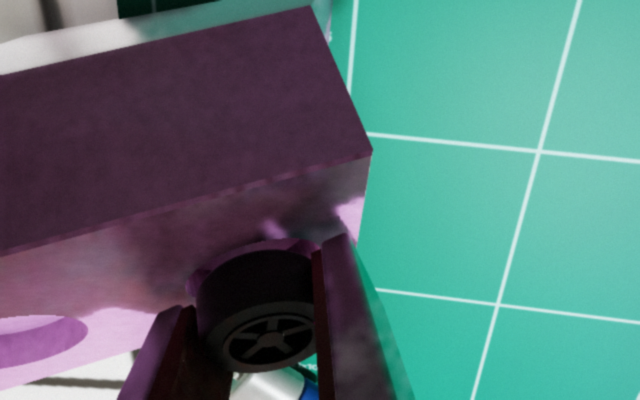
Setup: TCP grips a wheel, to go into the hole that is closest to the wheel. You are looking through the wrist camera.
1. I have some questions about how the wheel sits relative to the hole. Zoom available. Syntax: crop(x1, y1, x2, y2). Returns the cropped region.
crop(130, 140, 390, 400)
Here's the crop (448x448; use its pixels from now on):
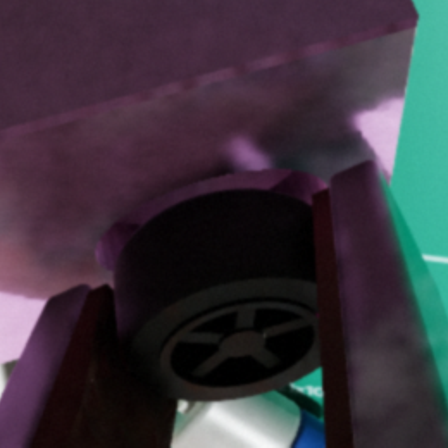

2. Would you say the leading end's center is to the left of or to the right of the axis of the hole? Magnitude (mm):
Right, 0.2 mm

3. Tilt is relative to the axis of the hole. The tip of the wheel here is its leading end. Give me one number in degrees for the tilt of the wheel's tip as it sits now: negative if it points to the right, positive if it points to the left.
-4°

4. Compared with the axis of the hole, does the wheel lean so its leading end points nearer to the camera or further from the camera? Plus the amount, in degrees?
Further, 16 degrees

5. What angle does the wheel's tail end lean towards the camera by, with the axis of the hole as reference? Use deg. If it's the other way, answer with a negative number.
16
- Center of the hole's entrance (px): [215, 226]
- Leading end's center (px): [225, 256]
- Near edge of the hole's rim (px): [202, 180]
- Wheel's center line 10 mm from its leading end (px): [240, 335]
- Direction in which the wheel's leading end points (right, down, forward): [-0.23, -0.70, 0.67]
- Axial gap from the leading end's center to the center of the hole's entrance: 3.7 mm
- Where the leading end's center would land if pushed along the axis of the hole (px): [217, 225]
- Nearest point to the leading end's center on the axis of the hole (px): [223, 257]
